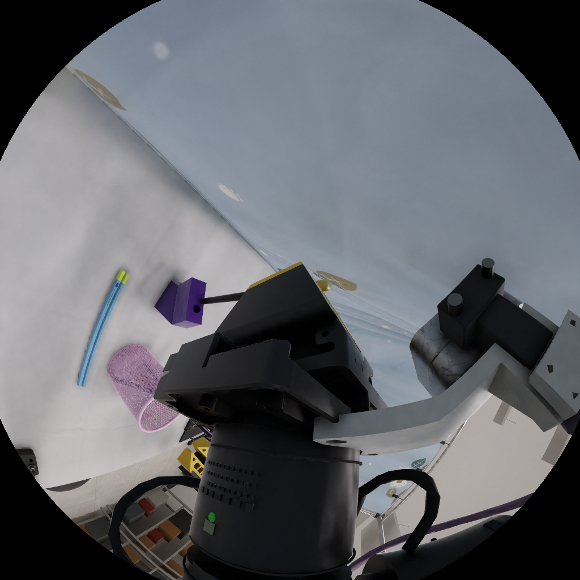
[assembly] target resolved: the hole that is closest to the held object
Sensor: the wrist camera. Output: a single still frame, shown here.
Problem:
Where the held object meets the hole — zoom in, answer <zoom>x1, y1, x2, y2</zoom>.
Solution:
<zoom>140, 260, 240, 360</zoom>
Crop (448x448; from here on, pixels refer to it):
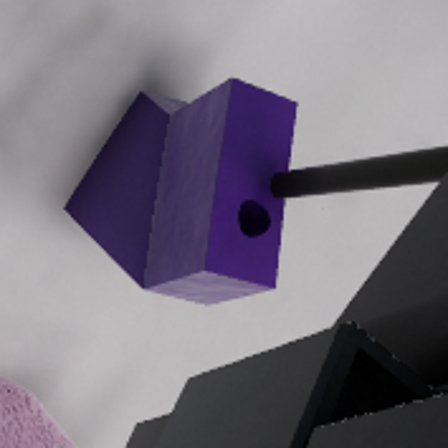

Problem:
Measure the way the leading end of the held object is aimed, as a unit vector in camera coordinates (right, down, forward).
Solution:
[-0.74, 0.10, 0.67]

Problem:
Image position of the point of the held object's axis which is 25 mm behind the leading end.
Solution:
(324, 180)

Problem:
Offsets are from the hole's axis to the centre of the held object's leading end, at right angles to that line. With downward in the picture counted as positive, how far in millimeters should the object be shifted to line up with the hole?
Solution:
+5.5 mm

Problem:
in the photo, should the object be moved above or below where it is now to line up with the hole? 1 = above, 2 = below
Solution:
2

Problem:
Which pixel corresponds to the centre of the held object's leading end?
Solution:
(281, 185)

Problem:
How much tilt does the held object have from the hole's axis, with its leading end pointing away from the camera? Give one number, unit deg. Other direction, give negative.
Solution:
+9.6

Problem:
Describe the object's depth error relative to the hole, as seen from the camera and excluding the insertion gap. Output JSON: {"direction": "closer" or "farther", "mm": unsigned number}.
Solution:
{"direction": "farther", "mm": 9.6}

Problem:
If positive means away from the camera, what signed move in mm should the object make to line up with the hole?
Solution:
-9.6 mm

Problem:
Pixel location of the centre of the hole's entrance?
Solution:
(253, 218)

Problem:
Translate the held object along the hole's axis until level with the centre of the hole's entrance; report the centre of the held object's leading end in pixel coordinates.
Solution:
(274, 188)
